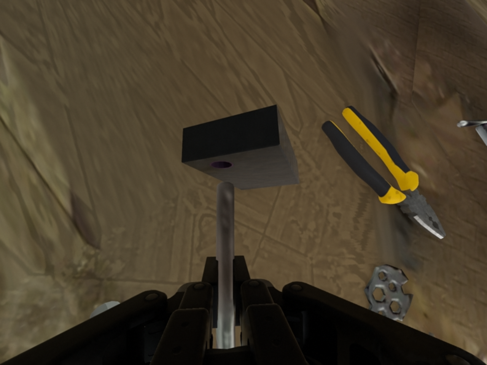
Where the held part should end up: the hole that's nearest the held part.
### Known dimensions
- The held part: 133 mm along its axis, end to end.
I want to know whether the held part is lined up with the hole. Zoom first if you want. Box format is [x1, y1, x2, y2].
[150, 140, 260, 250]
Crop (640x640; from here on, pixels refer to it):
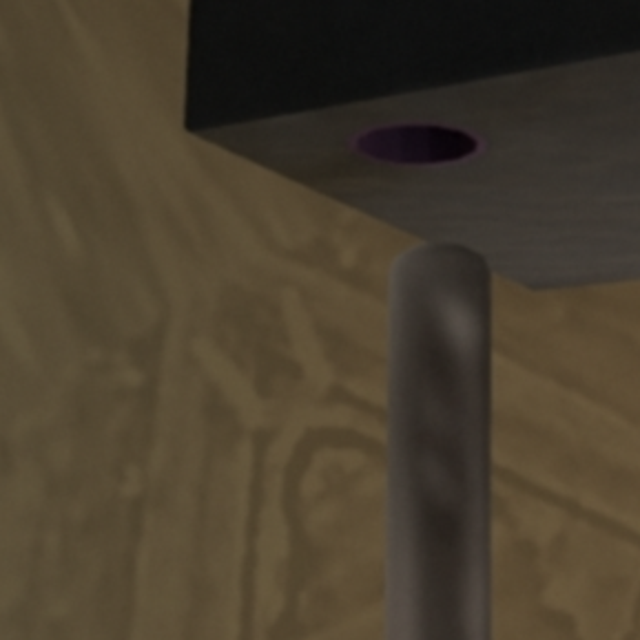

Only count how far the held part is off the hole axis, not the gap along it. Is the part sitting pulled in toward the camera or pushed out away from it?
Pushed out away from the camera, 2.6 mm.

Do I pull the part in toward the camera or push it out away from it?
Pull it in toward the camera, 2.6 mm.

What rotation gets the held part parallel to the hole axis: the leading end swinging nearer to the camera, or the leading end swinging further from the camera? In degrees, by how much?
7° further

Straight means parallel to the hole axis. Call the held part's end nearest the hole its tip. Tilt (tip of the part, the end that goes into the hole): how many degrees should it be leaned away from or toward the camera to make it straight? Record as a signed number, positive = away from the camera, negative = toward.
7°
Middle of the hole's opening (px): (417, 145)
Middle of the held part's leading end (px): (439, 242)
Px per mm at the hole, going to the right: 8.5
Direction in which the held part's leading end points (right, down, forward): [-0.02, -0.99, 0.12]
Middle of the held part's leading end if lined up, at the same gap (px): (418, 236)
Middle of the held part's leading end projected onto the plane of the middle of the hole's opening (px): (438, 152)
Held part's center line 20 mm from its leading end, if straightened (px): (440, 411)
